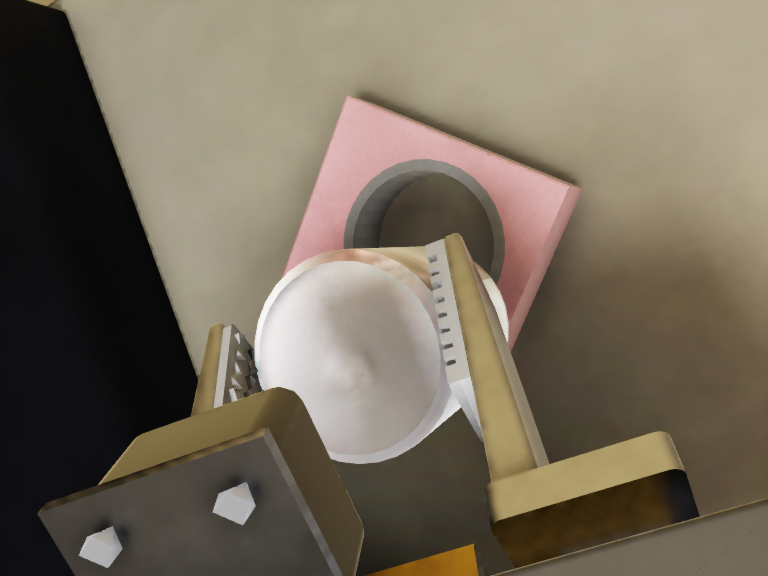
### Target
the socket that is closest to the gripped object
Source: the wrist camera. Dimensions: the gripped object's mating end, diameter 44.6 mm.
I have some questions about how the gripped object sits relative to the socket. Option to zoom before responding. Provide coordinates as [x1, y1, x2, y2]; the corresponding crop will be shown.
[200, 60, 640, 500]
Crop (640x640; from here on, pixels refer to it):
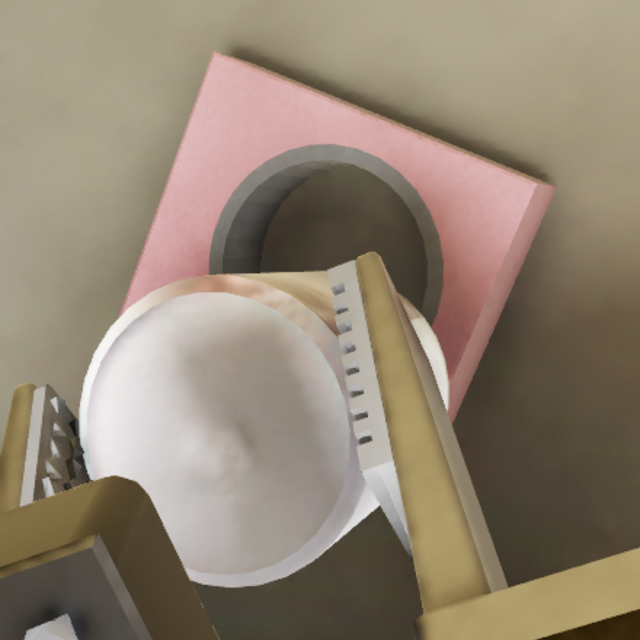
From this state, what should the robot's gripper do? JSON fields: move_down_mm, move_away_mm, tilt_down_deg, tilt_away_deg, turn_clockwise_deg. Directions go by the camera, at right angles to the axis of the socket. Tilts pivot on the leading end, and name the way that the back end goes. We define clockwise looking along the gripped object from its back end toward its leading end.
{"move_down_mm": -23.3, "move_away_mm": 7.5, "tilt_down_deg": 0, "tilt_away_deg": 5, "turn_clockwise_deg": 0}
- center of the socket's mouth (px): x=321, y=271
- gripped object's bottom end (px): x=334, y=388
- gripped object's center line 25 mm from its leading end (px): x=291, y=404
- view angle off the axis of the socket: 21.8 deg
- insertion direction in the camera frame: [0.41, -0.08, 0.91]
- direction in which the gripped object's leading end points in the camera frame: [0.34, -0.06, 0.94]
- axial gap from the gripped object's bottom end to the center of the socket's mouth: 24.0 mm
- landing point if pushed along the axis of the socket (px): x=375, y=374
